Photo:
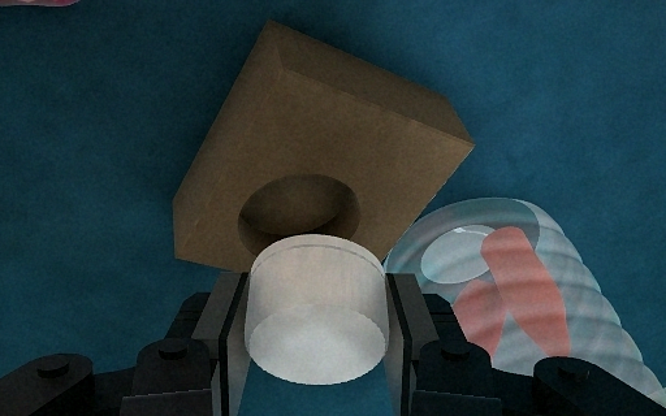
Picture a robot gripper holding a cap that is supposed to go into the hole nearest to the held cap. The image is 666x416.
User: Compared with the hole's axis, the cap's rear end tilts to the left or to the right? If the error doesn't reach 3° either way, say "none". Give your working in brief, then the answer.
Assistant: Leading end at (317, 278)
20 mm back along its center line: (317, 346)
If it were straight, that would be at (334, 345)
The difference has a component of 17.1 px to the left
At about 4.54 px/mm, that's 17.1 / 4.54 = 3.8 mm
Its rear end leans asin(3.8 / 20) = 11° that way, so its leading end points to the right
Answer: Left

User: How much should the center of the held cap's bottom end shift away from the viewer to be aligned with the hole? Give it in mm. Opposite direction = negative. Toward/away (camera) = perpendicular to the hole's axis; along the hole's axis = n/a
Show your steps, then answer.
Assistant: Leading end at (317, 278), hole at (300, 221)
Gap along the axis ≈ 21.9 mm
Pushed straight in, it lands at (302, 217)
Its miss has a component of 3.2 px toward the viewer
Scale that way ≈ 2.69 px/mm
Offset = 3.2 / 2.69 = 1.2 mm
Answer: 1.2
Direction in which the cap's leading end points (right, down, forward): [-0.01, -0.67, 0.74]
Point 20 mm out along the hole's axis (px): (314, 276)
